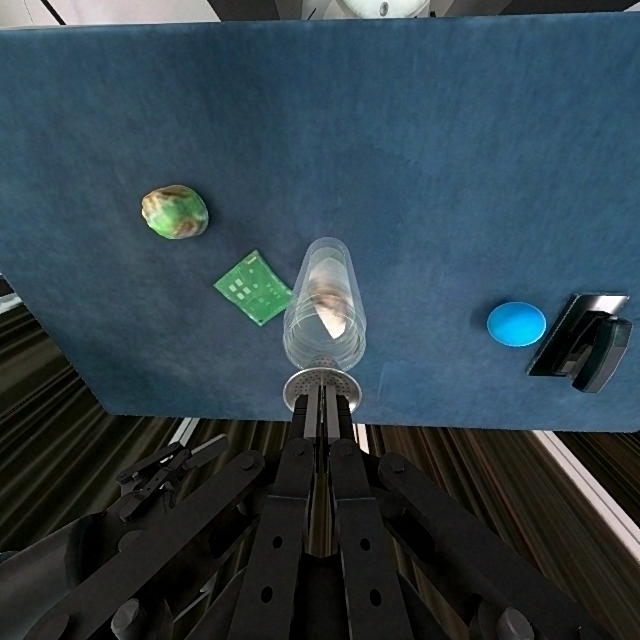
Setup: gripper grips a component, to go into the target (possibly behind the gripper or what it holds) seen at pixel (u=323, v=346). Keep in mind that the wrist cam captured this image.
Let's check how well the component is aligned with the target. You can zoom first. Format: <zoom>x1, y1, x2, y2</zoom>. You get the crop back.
<zoom>240, 280, 410, 450</zoom>
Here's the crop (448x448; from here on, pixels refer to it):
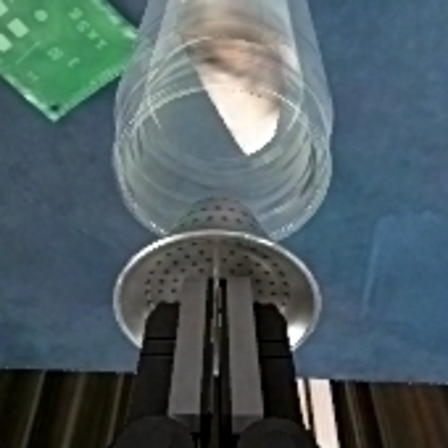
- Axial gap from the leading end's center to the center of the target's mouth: 1.8 mm
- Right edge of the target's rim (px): (318, 179)
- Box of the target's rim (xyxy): [124, 90, 318, 246]
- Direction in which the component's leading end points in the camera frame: [0.02, -0.51, 0.86]
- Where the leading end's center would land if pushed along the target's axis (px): (218, 221)
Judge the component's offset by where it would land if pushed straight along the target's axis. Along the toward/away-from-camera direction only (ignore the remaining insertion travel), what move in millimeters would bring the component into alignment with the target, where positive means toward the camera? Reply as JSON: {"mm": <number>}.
{"mm": 15.6}
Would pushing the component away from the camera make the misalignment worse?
Yes
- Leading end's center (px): (217, 226)
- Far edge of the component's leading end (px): (216, 255)
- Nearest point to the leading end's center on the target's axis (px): (220, 179)
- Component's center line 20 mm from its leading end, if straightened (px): (215, 284)
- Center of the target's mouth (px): (220, 174)
